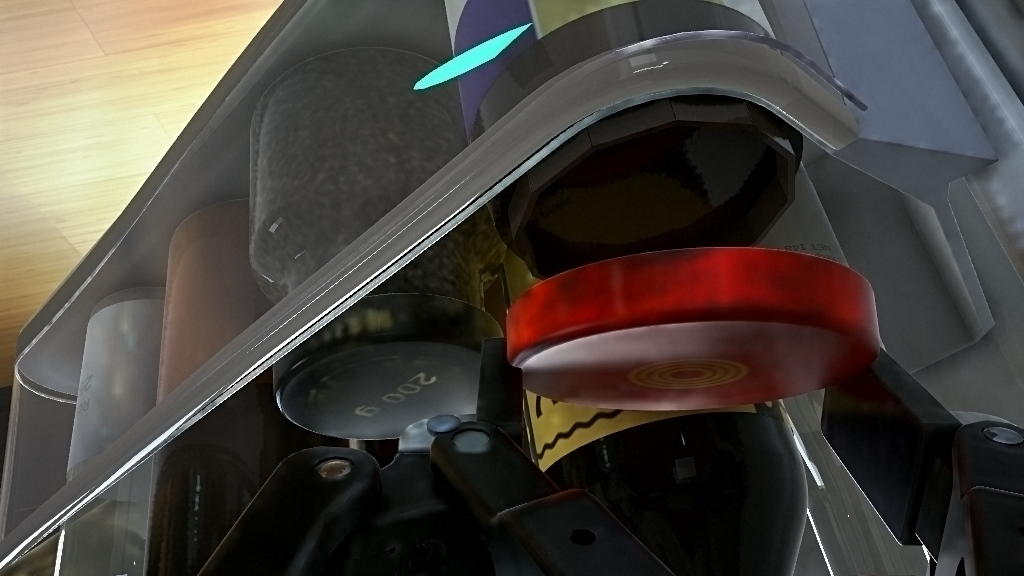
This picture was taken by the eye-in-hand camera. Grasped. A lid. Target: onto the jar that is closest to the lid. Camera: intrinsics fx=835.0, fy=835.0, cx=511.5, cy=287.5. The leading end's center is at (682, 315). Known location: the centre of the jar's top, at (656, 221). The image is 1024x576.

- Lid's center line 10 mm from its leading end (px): (687, 369)
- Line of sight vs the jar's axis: 57.4°
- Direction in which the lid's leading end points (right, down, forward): [0.00, -0.94, 0.35]
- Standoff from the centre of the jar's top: 2.39 cm
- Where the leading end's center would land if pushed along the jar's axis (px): (650, 210)
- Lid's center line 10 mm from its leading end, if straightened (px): (698, 364)
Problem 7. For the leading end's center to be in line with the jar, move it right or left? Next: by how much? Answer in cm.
Right, 0.04 cm
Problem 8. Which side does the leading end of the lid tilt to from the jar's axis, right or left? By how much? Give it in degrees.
Right, 11.8°
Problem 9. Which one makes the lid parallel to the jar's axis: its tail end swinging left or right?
Right
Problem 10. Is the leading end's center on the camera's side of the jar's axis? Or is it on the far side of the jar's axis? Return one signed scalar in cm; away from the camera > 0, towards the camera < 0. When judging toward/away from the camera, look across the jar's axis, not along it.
-0.45
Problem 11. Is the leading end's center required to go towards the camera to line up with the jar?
No
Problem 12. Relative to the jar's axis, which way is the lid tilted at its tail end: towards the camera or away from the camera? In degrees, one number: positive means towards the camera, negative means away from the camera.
-7.5
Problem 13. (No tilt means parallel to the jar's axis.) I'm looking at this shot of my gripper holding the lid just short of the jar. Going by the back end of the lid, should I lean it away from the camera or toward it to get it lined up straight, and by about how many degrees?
Toward the camera, 7.5°
